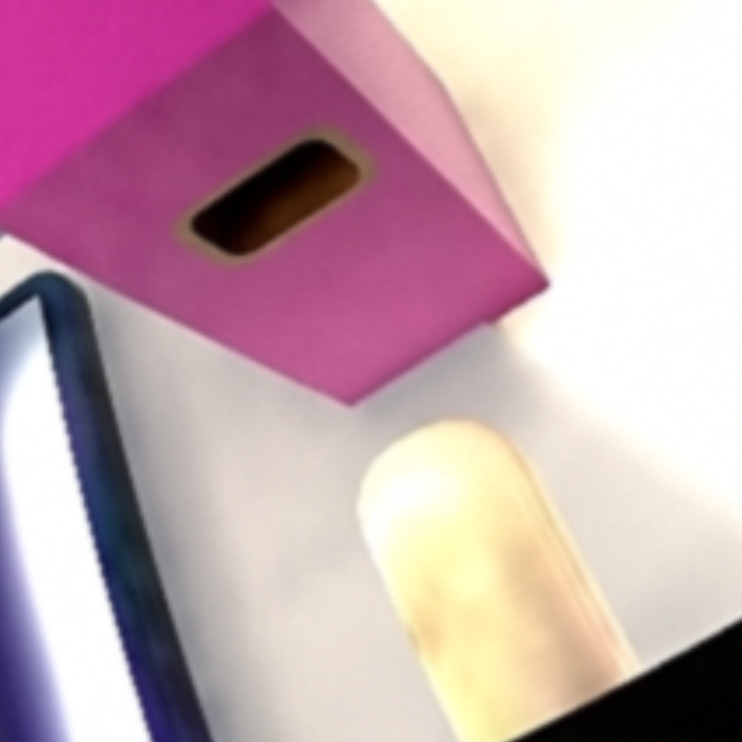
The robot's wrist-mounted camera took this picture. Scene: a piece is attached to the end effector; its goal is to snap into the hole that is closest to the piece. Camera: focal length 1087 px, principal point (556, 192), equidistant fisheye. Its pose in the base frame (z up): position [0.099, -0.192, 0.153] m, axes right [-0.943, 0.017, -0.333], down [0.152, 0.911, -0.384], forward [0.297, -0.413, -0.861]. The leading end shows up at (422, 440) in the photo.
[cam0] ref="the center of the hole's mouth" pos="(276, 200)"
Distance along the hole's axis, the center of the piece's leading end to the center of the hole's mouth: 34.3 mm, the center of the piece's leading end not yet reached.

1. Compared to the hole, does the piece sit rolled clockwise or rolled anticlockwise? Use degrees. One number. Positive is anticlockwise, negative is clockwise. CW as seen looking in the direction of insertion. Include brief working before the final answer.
Across its leading end, its midline runs from (374, 466) to (470, 413)
Matched to the hole, that would run from (376, 467) to (469, 411)
So it's rolled about 5° clockwise
Answer: -5
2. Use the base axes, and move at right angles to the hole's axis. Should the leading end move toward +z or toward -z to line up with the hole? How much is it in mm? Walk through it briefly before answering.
Move to the right ≈ -4.6 mm, along [-0.84, -0.41, -0.35]
Move away from the viewer ≈ 1.6 mm, along [0.32, 0.15, -0.94]
z: -4.6 × -0.35 + 1.6 × -0.94 = 0.1 mm
Answer: +z, 0.1 mm
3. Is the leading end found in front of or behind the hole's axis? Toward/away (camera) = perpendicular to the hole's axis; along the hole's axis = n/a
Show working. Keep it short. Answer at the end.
Leading end at (422, 440), hole at (276, 200)
Gap along the axis ≈ 34.3 mm
Pushed straight in, it lands at (310, 177)
Its miss has a component of 8.2 px toward the viewer
Scale that way ≈ 5.22 px/mm
Offset = 8.2 / 5.22 = 1.6 mm
Answer: In front
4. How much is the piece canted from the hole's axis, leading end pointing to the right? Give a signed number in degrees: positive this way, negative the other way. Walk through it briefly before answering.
Leading end at (422, 440)
20 mm back along its center line: (509, 622)
If it were straight, that would be at (507, 623)
The difference has a component of 2.3 px to the right
At about 10.94 px/mm, that's 2.3 / 10.94 = 0.2 mm
Its rear end leans asin(0.2 / 20) = 1° that way, so its leading end points to the left
Answer: -1
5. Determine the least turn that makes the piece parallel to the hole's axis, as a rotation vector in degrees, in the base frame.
[0, 0, -1]
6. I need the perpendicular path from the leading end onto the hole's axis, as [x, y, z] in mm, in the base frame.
[4.3, 2.1, 0.1]
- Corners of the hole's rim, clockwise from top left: (179, 224), (317, 130), (369, 177), (240, 262)
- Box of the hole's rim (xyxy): [179, 130, 369, 262]
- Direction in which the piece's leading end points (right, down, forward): [-0.44, -0.74, 0.51]
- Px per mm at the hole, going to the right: 8.7
